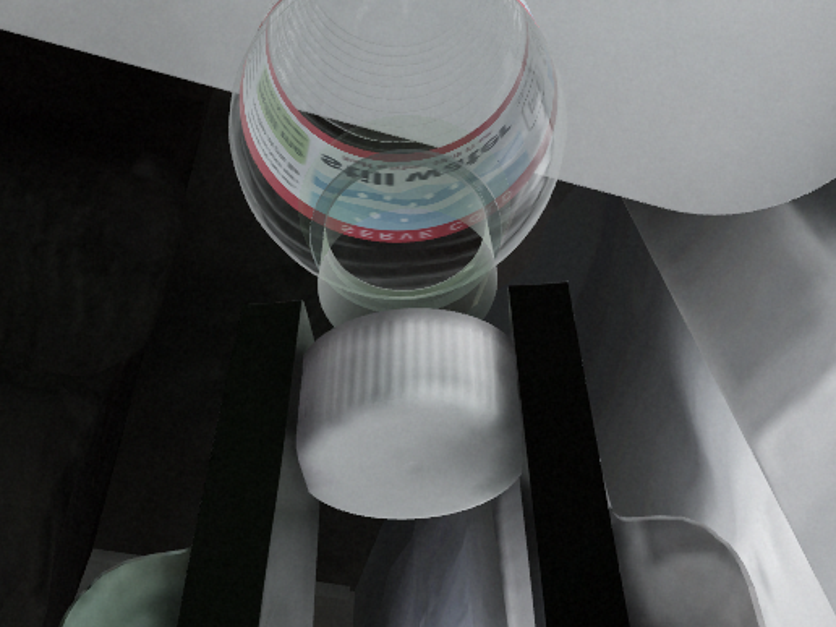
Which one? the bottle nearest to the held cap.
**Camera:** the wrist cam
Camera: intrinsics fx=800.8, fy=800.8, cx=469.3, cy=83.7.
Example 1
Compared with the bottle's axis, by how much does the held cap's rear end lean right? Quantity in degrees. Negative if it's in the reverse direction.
-2

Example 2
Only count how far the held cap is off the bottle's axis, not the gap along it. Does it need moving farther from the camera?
No.

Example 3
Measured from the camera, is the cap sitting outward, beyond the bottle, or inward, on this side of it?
Outward

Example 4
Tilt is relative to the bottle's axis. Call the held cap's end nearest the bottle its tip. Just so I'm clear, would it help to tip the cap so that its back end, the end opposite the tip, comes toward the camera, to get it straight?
Yes
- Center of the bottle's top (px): (406, 238)
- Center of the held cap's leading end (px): (411, 377)
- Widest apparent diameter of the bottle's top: 192 px
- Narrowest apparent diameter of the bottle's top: 160 px
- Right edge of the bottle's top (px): (502, 232)
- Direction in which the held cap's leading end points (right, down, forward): [-0.07, -0.62, 0.78]
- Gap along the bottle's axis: 23.2 mm
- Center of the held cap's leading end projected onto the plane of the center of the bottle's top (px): (406, 262)
